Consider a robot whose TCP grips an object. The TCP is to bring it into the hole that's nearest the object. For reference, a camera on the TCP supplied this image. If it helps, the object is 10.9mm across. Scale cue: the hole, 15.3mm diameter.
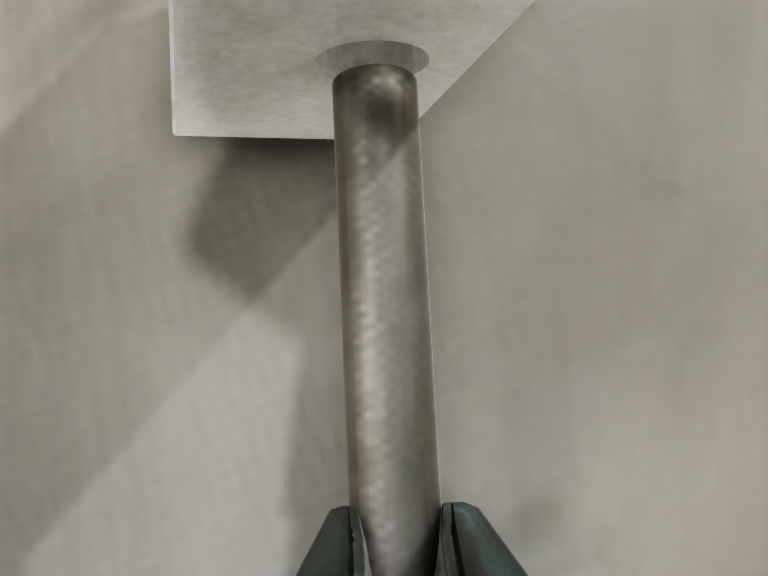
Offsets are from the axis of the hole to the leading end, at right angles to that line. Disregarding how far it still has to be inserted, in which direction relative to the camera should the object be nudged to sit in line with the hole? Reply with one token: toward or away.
away

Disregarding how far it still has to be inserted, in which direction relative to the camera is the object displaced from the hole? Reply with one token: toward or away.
toward

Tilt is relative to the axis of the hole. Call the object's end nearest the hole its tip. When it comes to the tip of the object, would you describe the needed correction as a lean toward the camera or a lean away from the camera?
Toward

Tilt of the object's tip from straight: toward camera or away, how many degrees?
Away, 5°

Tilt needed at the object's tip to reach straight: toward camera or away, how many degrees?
Toward, 5°
